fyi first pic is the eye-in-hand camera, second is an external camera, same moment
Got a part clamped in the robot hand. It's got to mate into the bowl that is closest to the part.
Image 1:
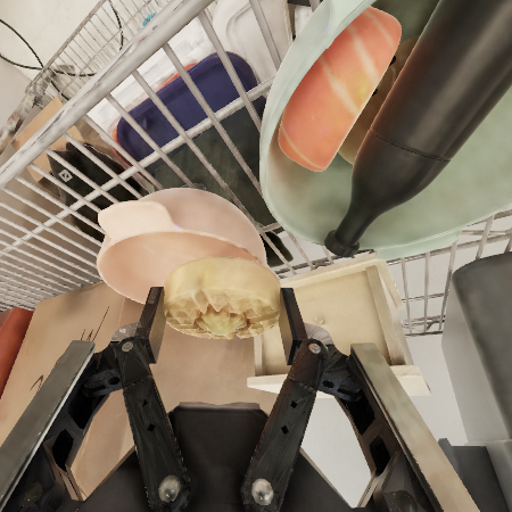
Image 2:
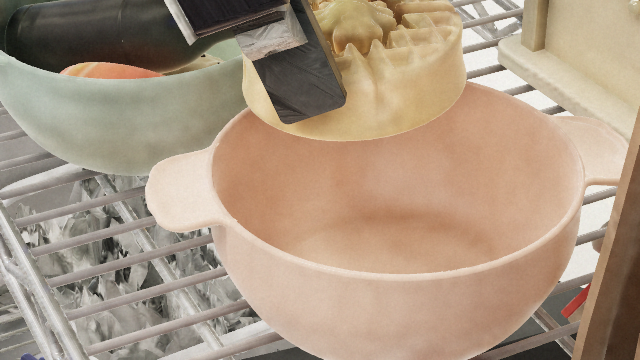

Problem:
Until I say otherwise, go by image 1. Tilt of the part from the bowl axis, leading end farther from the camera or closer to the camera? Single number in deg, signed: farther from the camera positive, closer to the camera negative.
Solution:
+4
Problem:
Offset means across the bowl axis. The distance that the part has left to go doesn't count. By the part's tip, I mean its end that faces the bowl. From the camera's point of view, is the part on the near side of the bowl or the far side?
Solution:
The near side.
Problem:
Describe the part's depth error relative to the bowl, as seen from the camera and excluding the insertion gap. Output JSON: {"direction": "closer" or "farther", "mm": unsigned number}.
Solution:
{"direction": "closer", "mm": 17.5}
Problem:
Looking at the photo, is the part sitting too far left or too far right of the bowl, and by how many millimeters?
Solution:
Too far right, 25.7 mm
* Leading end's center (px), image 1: (222, 288)
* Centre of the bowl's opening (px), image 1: (184, 282)
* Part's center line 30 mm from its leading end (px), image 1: (221, 332)
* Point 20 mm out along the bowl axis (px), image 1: (182, 308)
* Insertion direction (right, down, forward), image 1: [0.03, -0.87, 0.50]
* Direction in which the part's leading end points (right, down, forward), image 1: [0.03, -0.83, 0.56]
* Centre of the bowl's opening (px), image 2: (394, 163)
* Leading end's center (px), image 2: (354, 86)
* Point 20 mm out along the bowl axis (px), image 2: (396, 108)
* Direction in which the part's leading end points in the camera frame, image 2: [0.08, 0.84, 0.54]
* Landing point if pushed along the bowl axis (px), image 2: (354, 116)
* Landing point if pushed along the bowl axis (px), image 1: (222, 272)
